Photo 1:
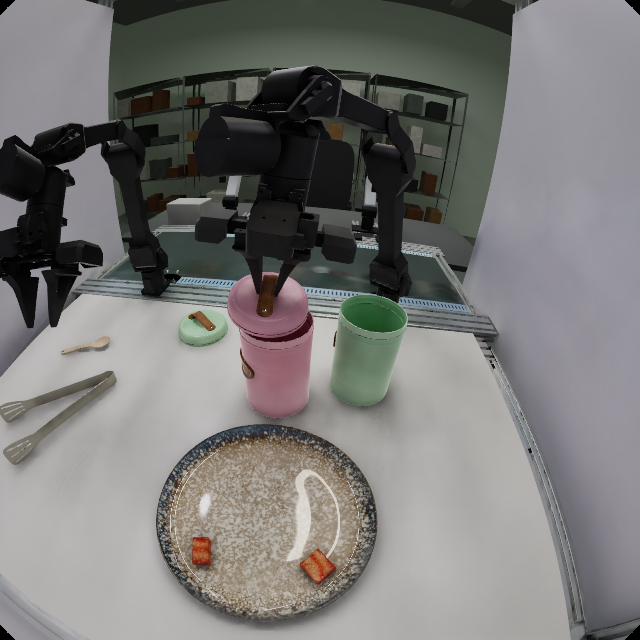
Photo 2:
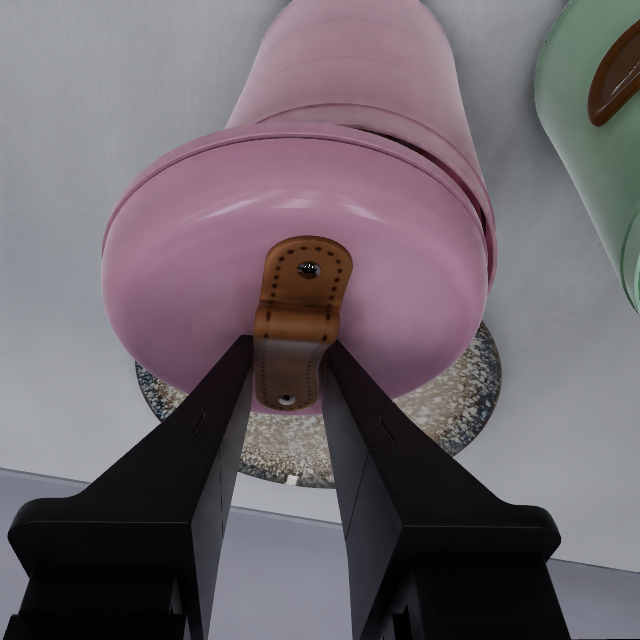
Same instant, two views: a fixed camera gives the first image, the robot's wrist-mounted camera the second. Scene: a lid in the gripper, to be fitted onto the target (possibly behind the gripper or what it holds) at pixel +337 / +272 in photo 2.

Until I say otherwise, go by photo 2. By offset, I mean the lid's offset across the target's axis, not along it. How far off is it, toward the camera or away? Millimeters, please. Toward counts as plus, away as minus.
+7.0 mm
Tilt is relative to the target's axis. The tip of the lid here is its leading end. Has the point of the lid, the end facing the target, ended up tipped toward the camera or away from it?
Toward the camera
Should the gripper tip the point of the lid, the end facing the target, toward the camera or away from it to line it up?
Away from it
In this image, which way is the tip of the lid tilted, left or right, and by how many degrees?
Left, 6 degrees
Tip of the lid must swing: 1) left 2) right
2
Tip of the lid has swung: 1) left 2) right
1
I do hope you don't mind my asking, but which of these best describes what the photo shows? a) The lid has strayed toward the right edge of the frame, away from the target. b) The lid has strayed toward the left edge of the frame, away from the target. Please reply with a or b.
b
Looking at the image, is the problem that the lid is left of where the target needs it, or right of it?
It's left of it.
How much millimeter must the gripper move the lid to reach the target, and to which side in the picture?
12.4 mm to the right
